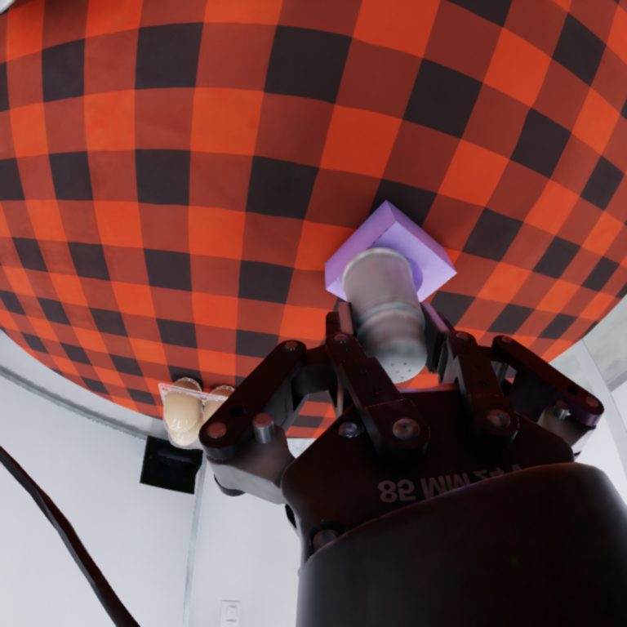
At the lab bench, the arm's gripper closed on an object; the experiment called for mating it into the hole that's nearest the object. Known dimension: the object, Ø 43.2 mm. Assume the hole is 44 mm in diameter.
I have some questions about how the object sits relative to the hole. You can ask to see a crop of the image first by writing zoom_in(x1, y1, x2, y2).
zoom_in(180, 150, 490, 460)
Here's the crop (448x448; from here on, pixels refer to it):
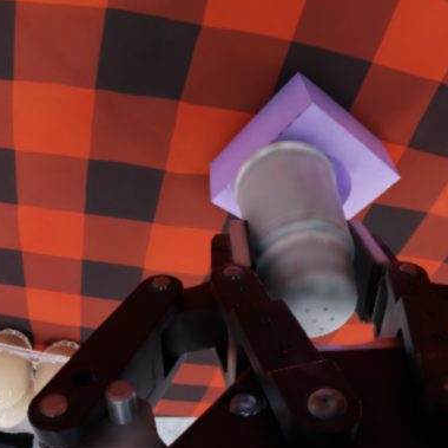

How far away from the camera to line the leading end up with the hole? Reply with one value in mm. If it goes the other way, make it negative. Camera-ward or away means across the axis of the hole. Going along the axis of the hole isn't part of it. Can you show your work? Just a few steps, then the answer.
Leading end at (284,185), hole at (306,191)
Gap along the axis ≈ 11.5 mm
Pushed straight in, it lands at (281,168)
Its miss has a component of 28.0 px nearer to the camera
Scale that way ≈ 1.71 px/mm
Offset = 28.0 / 1.71 = 16.4 mm
=> 16.4

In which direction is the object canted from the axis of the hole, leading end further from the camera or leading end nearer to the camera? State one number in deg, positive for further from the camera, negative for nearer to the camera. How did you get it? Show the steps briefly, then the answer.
Leading end at (284,185)
50 mm back along its center line: (304,268)
If it were straight, that would be at (304,277)
The difference has a component of 8.7 px nearer to the camera
At about 1.84 px/mm, that's 8.7 / 1.84 = 4.7 mm
Its rear end leans asin(4.7 / 50) = 5° that way, so its leading end points further from the camera
=> 5
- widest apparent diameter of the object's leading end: 101 px
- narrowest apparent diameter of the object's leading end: 83 px
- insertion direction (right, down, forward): [0.01, -0.71, 0.70]
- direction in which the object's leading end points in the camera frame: [0.03, -0.64, 0.76]
